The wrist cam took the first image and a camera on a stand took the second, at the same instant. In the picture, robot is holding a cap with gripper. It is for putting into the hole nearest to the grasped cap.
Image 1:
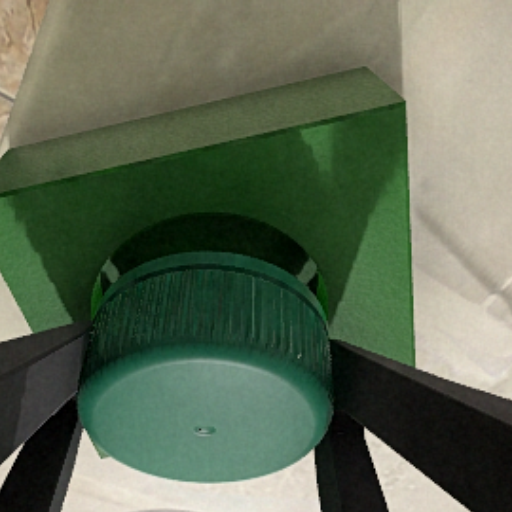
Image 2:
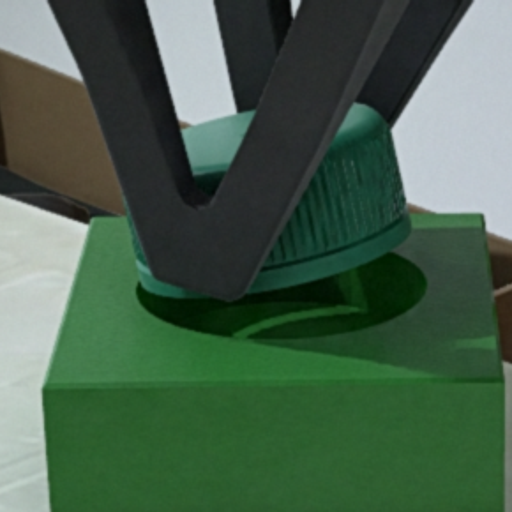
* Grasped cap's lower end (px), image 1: (211, 340)
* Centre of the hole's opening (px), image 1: (211, 320)
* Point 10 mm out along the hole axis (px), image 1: (211, 353)
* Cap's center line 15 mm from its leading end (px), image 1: (208, 408)
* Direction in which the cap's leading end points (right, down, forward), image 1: [0.00, -0.71, 0.70]
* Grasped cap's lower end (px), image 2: (276, 252)
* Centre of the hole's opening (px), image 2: (282, 285)
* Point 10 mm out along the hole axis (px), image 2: (280, 225)
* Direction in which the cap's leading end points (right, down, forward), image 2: [0.18, 0.93, 0.32]
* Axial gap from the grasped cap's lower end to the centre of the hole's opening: 5.4 mm
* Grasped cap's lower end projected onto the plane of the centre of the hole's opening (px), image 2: (277, 285)
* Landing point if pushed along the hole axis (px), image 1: (211, 323)
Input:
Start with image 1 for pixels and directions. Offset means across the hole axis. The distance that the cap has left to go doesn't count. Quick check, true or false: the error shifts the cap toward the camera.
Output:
False
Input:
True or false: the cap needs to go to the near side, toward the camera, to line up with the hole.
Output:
True
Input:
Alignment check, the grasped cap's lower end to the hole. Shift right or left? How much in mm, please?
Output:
0.0 mm
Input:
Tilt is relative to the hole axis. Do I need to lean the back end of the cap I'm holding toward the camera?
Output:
Yes.
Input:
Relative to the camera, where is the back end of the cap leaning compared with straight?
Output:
Away from the camera
